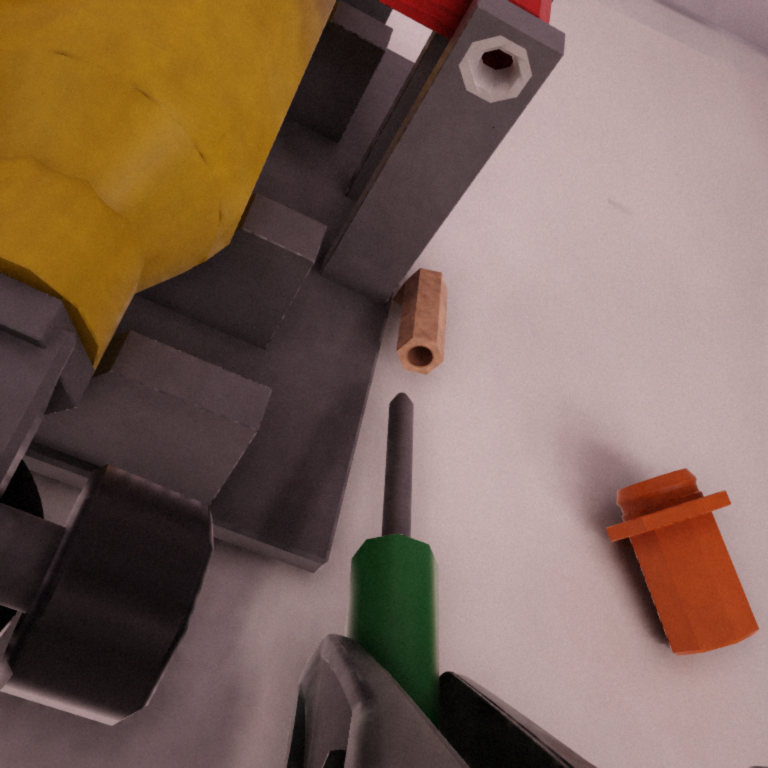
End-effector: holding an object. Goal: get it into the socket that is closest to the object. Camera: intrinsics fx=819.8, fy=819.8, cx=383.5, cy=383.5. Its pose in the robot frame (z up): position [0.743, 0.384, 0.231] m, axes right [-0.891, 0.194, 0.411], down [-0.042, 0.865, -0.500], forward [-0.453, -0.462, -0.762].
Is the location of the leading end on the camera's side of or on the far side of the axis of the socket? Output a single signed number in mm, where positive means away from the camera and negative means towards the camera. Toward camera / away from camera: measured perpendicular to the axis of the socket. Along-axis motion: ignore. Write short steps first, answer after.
Leading end at (402, 395), socket at (420, 356)
Gap along the axis ≈ 13.8 mm
Pushed straight in, it lands at (405, 361)
Its miss has a component of 6.4 px away from the camera
Scale that way ≈ 3.07 px/mm
Offset = 6.4 / 3.07 = 2.1 mm
So: 2.1
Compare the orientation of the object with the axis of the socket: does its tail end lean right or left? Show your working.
Leading end at (402, 395)
50 mm back along its center line: (395, 560)
If it were straight, that would be at (383, 557)
The difference has a component of 12.0 px right
At about 5.02 px/mm, that's 12.0 / 5.02 = 2.4 mm
Its tail end leans asin(2.4 / 50) = 3° that way, so its leading end points left
So: right
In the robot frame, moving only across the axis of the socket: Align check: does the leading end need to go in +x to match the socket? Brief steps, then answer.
Move right ≈ 3.5 mm, along [-0.88, 0.30, 0.38]
Move away from the camera ≈ -2.1 mm, along [-0.27, 0.36, -0.89]
x: 3.5 × -0.88 + -2.1 × -0.27 = -2.5 mm
So: no
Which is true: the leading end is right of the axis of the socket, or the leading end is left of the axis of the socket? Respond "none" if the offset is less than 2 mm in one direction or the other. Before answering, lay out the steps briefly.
Leading end at (402, 395), socket at (420, 356)
Gap along the axis ≈ 13.8 mm
Pushed straight in, it lands at (405, 361)
Its miss has a component of 13.5 px left
Scale that way ≈ 3.88 px/mm
Offset = 13.5 / 3.88 = 3.5 mm
So: left
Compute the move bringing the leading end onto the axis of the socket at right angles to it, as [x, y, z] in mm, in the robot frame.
[-2.5, 0.3, 3.2]
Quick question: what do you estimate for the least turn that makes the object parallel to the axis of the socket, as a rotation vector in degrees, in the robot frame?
[0, 1, -3]
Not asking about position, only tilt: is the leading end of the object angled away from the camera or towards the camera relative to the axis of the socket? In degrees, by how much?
towards, 1°
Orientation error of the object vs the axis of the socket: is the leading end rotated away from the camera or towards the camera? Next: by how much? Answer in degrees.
towards, 1°
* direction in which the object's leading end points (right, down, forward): [0.04, -0.64, 0.76]
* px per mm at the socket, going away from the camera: 3.1
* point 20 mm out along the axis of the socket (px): (415, 407)
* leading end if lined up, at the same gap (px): (416, 390)
